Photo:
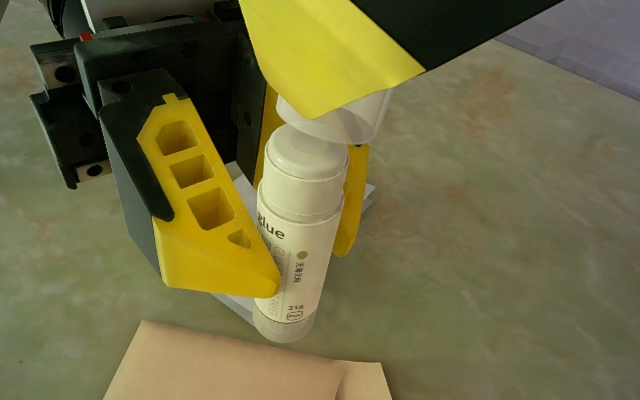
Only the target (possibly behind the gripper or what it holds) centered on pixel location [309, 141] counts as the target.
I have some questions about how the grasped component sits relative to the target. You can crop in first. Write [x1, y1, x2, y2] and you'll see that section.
[250, 50, 430, 230]
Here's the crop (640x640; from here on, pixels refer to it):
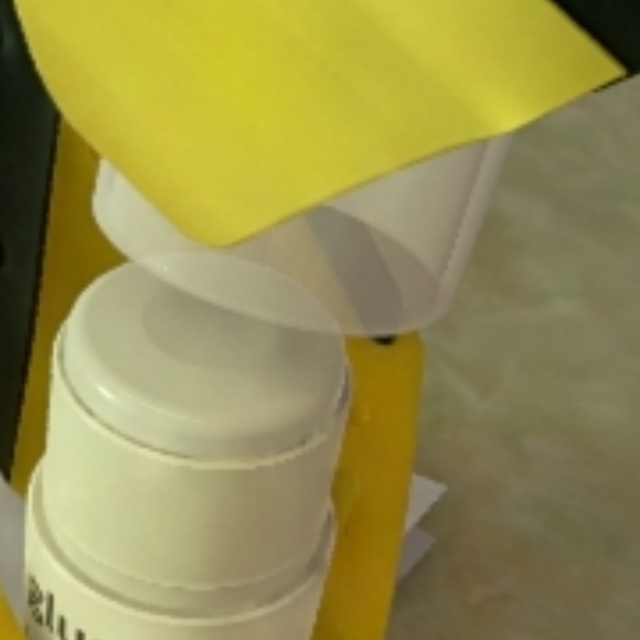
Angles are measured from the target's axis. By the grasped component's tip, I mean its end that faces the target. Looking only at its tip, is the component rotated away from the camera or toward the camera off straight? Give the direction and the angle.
Toward the camera, 14°
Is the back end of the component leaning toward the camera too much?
No
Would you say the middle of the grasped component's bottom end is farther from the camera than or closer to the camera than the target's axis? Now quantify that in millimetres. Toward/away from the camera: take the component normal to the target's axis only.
0.5 mm closer
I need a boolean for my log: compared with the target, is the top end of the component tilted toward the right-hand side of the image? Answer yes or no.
yes
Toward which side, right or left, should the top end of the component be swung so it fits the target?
left
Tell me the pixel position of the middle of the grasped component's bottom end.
[273, 248]
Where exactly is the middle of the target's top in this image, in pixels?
[209, 325]
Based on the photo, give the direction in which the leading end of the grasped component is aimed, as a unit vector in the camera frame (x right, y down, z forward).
[-0.25, 0.81, 0.52]
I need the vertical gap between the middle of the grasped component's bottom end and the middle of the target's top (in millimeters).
7.9
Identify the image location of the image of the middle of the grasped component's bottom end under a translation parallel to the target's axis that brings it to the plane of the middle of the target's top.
[258, 337]
